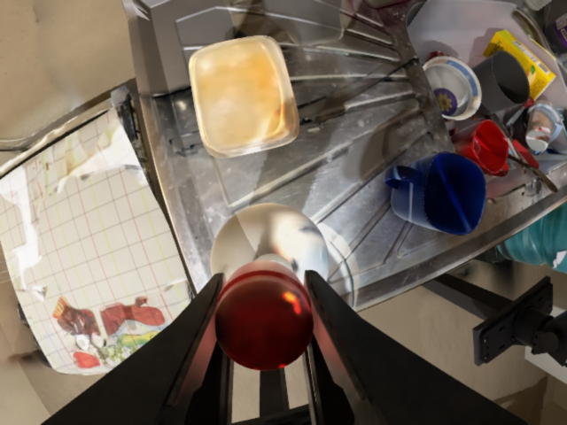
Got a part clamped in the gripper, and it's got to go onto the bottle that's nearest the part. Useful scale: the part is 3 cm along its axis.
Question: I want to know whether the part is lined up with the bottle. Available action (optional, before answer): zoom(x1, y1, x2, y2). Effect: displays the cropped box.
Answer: zoom(170, 190, 330, 350)
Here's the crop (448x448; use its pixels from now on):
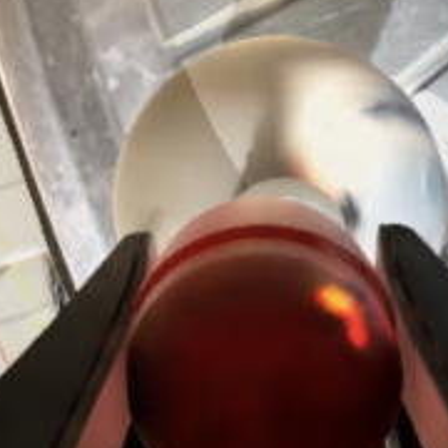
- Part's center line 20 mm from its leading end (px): (264, 358)
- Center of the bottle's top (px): (286, 265)
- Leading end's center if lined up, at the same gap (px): (291, 329)
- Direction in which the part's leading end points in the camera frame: [-0.07, 0.03, 1.00]
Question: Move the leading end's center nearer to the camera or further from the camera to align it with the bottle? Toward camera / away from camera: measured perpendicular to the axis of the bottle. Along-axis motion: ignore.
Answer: Further
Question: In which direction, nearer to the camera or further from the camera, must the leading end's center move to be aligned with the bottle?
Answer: Further
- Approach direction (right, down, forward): [-0.06, -0.04, 1.00]
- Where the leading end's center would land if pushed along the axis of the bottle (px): (264, 246)
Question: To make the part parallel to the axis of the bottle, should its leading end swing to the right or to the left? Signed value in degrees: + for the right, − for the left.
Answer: 0
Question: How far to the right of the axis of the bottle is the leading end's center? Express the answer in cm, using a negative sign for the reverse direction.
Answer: -0.33
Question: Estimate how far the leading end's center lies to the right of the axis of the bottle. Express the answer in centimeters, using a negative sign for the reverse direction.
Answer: -0.33
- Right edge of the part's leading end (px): (376, 300)
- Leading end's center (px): (263, 306)
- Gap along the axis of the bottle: 2.84 cm
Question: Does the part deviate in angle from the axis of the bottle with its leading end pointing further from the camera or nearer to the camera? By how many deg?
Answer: 4° further
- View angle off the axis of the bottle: 17°
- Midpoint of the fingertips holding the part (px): (262, 274)
